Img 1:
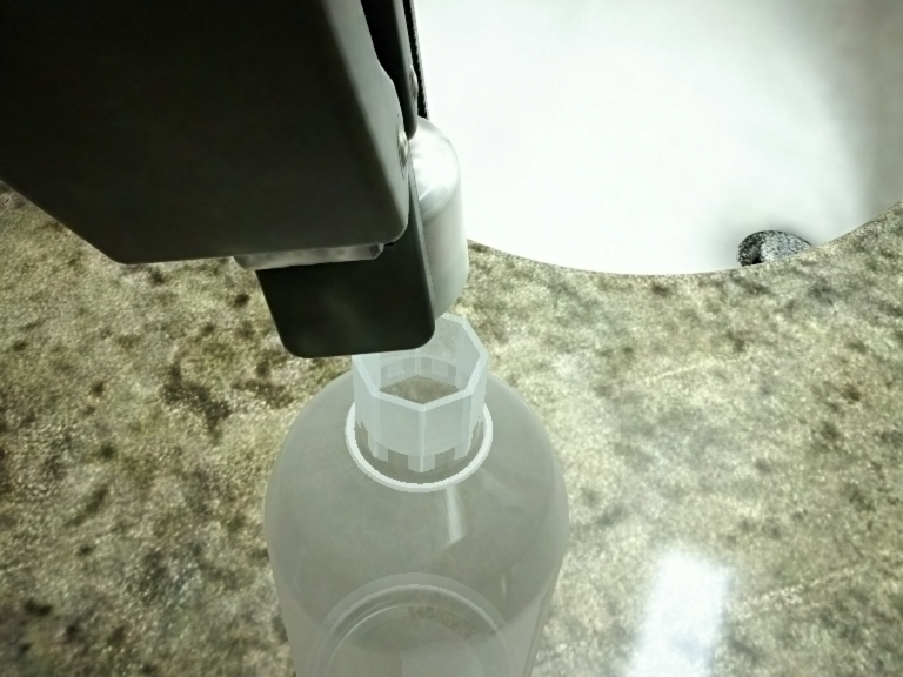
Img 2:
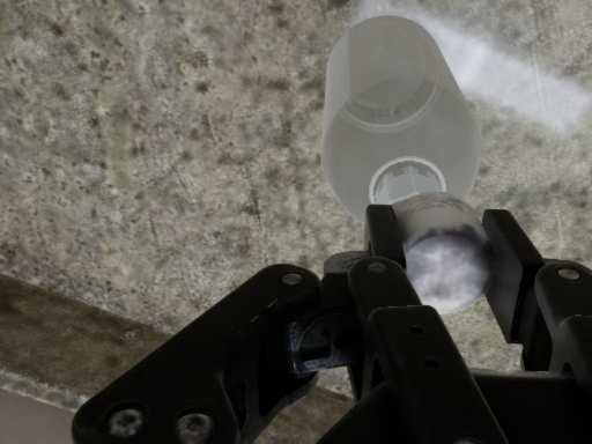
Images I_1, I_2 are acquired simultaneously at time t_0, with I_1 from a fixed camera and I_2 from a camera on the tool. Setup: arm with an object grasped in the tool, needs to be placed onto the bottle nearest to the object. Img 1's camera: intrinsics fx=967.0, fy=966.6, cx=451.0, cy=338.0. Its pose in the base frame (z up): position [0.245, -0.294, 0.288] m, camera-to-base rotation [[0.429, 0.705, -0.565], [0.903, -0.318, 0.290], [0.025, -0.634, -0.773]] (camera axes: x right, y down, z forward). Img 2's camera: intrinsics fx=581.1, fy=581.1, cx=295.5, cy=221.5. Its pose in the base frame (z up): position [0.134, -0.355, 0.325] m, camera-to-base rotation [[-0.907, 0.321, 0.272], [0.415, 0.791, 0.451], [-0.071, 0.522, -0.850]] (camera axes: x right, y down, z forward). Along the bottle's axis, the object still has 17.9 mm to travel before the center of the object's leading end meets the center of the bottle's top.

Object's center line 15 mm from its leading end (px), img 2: (439, 260)

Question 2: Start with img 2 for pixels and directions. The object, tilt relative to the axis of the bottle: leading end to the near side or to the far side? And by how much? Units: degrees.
5.4° to the far side

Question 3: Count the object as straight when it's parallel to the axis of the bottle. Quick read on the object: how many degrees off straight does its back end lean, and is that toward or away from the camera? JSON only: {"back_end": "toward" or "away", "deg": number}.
{"back_end": "toward", "deg": 5.4}

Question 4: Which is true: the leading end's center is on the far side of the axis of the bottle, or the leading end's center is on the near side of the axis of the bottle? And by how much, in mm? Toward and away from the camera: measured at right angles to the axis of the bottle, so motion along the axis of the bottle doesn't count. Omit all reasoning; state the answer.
6 mm to the near side
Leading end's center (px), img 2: (431, 235)
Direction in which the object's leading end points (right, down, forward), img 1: [0.08, 0.64, 0.76]
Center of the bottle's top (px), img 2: (413, 222)
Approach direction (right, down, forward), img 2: [0.07, -0.52, 0.85]
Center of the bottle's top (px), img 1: (420, 355)
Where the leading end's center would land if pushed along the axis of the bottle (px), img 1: (381, 342)

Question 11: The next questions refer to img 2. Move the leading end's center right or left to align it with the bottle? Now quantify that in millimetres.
5 mm left
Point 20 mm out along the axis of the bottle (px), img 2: (420, 257)
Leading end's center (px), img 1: (378, 270)

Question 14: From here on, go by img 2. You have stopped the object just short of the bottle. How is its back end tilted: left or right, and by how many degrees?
Right, 2.3°

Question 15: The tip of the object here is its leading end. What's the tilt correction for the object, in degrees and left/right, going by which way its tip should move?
2.3° right
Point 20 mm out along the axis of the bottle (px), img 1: (420, 274)
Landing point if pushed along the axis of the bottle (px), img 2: (424, 205)

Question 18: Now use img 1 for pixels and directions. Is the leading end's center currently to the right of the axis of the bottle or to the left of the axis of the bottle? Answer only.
Left
